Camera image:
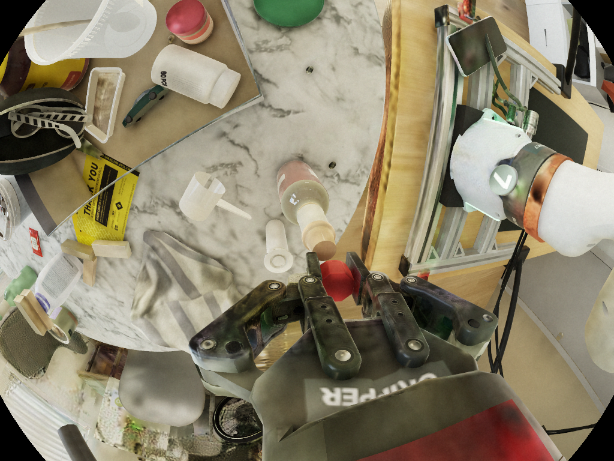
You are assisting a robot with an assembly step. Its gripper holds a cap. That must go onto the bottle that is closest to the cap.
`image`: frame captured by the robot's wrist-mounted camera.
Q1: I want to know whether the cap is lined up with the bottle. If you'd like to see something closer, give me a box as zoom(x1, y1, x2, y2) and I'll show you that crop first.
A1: zoom(280, 210, 380, 310)
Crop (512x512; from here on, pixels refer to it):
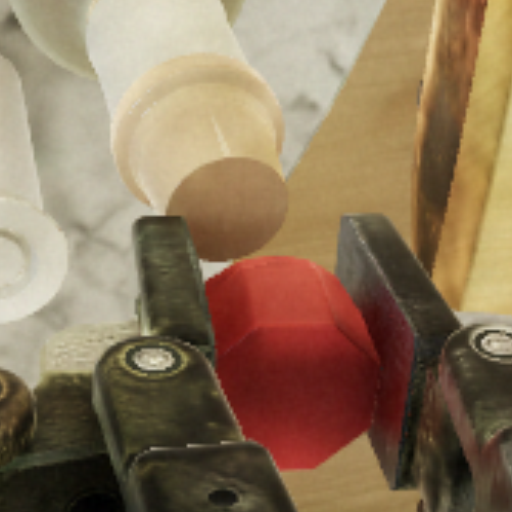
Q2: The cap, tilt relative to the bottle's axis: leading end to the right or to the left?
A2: Right
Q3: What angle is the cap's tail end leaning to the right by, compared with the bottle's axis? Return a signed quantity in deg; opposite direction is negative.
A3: -3
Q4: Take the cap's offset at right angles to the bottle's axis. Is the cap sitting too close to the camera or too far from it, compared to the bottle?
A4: Too far
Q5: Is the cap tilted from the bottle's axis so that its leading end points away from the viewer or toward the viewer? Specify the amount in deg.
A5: 6° away
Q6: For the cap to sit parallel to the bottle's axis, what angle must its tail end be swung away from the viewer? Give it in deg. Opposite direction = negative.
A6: 6
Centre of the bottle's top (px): (227, 211)
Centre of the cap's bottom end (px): (267, 331)
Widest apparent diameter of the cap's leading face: 178 px
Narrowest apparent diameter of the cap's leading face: 143 px
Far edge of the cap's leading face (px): (292, 396)
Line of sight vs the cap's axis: 37°
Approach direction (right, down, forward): [-0.16, -0.49, 0.86]
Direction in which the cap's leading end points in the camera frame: [-0.08, -0.43, 0.90]
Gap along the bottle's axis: 16.5 mm
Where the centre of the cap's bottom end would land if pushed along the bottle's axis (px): (238, 257)
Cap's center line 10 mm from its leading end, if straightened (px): (286, 382)
